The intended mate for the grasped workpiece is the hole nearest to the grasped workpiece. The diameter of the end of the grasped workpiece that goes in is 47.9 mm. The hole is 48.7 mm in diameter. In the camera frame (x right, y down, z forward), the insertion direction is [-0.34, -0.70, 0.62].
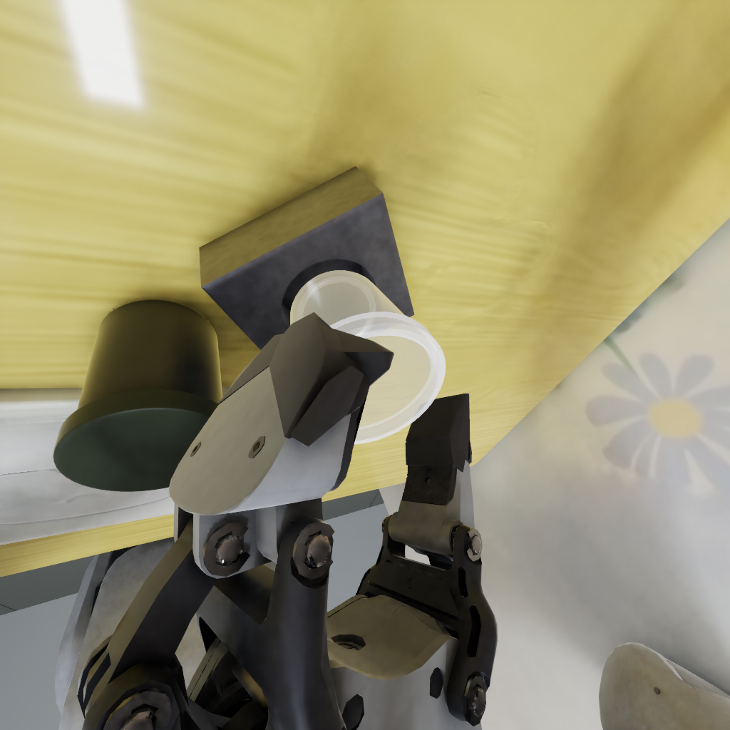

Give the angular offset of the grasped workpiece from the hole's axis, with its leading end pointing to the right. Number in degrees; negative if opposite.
1
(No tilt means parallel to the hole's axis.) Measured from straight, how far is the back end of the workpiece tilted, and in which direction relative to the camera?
8°, toward the camera
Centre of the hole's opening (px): [331, 304]
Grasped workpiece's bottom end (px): [336, 312]
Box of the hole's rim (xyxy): [281, 259, 376, 341]
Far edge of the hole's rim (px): [346, 335]
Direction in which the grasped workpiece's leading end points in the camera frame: [-0.29, -0.62, 0.73]
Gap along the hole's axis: 7 mm
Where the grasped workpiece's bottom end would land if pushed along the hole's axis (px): [332, 303]
